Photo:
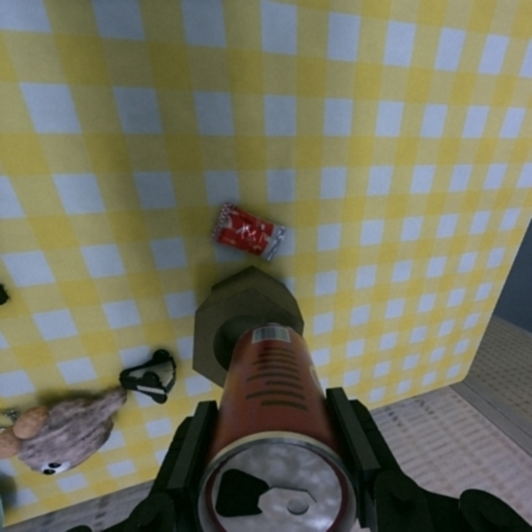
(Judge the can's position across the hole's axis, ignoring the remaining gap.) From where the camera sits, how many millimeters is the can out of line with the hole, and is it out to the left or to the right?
17.9 mm, to the right

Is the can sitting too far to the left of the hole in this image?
No

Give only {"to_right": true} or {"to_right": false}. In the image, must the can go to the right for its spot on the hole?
{"to_right": false}

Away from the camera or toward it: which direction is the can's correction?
Away from the camera.

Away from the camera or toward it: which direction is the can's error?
Toward the camera.

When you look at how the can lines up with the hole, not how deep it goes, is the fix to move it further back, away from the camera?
Yes
